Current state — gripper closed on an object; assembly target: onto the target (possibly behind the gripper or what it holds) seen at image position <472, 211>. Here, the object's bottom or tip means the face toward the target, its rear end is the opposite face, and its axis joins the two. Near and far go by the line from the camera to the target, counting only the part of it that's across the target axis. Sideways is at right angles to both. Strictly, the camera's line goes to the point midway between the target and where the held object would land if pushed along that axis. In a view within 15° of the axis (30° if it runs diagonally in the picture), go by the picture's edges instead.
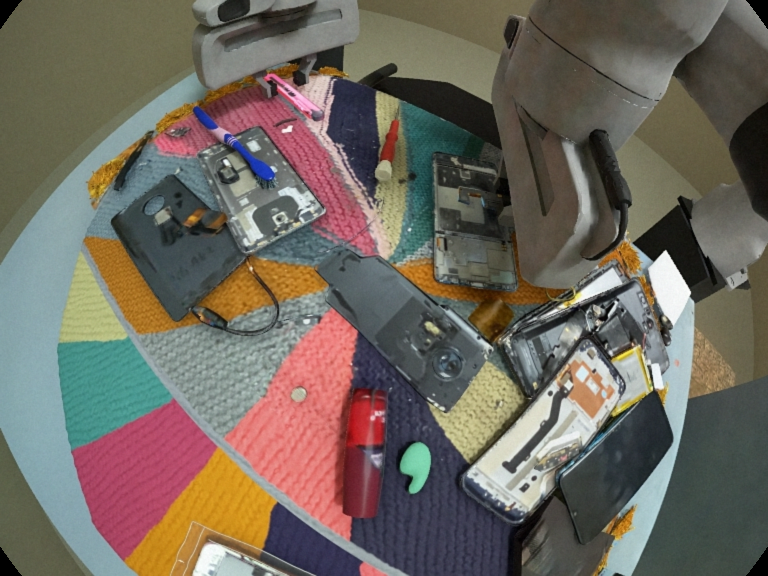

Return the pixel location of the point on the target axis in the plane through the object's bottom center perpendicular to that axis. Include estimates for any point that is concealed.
(479, 199)
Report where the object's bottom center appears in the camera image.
(492, 201)
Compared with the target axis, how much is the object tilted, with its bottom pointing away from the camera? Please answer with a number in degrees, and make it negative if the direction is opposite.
3
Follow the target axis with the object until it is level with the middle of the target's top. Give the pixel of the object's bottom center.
(485, 213)
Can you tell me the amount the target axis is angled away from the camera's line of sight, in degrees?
44
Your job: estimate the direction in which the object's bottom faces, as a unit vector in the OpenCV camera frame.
[-0.09, 0.35, 0.93]
